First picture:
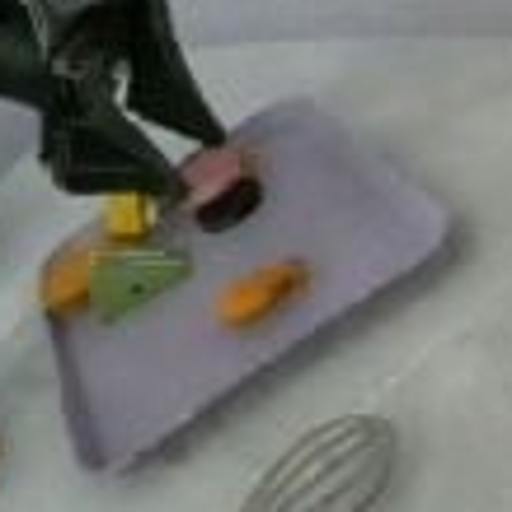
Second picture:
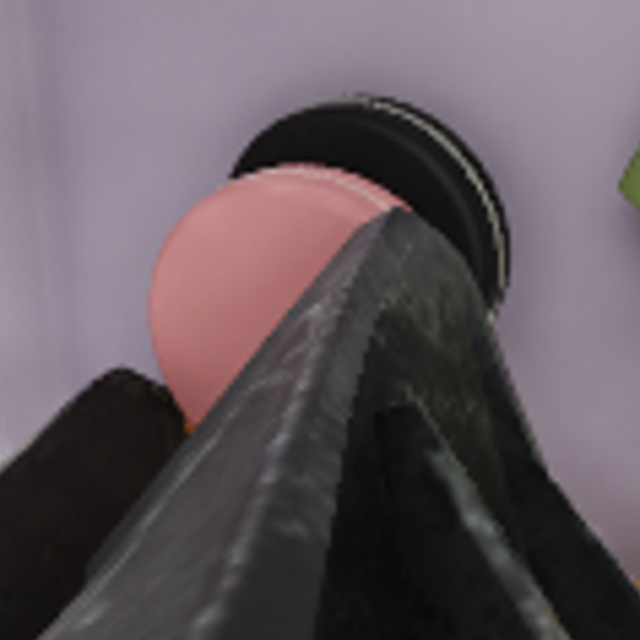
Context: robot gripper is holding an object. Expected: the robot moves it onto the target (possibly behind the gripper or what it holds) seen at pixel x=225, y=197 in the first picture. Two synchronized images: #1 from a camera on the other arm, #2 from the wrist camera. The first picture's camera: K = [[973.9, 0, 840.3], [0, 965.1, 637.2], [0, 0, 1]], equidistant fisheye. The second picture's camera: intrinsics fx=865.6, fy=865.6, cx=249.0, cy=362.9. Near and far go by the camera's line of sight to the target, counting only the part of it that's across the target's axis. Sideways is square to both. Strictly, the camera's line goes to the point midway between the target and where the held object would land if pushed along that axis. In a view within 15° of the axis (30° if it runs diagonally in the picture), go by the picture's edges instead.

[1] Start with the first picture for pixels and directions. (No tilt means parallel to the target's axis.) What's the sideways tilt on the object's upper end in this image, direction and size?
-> Left, 5°

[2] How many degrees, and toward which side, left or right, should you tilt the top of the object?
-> 5 degrees, right

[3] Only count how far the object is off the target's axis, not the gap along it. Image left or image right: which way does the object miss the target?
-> Image left

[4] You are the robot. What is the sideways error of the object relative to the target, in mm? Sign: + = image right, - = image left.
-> -5.0 mm

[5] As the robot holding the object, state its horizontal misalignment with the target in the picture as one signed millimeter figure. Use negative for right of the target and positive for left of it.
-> +5.0 mm

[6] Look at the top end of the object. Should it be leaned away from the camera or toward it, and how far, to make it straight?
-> Away from the camera, 5 degrees

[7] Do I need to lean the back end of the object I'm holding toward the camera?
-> No.

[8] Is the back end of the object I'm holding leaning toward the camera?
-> Yes.
